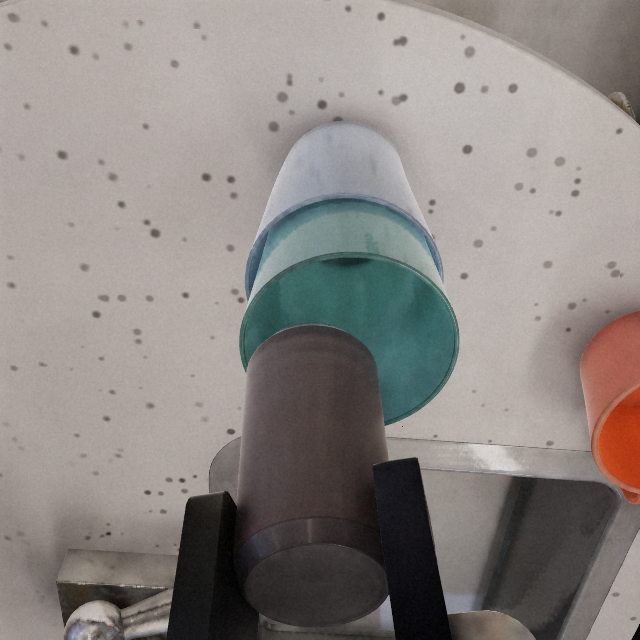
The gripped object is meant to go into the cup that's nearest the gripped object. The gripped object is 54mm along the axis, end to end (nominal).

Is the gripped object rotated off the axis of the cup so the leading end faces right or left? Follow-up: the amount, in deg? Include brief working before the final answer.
Leading end at (311, 365)
50 mm back along its center line: (316, 567)
If it were straight, that would be at (305, 554)
The difference has a component of 11.1 px right
At about 6.15 px/mm, that's 11.1 / 6.15 = 1.8 mm
Its tail end leans asin(1.8 / 50) = 2° that way, so its leading end points left
Answer: 2° left
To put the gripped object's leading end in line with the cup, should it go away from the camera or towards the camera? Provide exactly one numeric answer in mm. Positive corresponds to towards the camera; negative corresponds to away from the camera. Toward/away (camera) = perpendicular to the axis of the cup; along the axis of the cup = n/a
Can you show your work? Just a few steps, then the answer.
Leading end at (311, 365), cup at (348, 348)
Gap along the axis ≈ 3.6 mm
Pushed straight in, it lands at (312, 355)
Its miss has a component of 7.1 px away from the camera
Scale that way ≈ 3.68 px/mm
Offset = 7.1 / 3.68 = 1.9 mm
Answer: +1.9
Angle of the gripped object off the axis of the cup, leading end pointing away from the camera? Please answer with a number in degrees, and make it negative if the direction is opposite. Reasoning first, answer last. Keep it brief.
Leading end at (311, 365)
50 mm back along its center line: (316, 567)
If it were straight, that would be at (305, 554)
The difference has a component of 13.7 px away from the camera
At about 3.99 px/mm, that's 13.7 / 3.99 = 3.4 mm
Its tail end leans asin(3.4 / 50) = 4° that way, so its leading end points towards the camera
Answer: -4
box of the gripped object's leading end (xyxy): [254, 319, 369, 406]
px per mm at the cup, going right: 4.6
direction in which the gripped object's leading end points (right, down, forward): [-0.02, -0.62, 0.79]
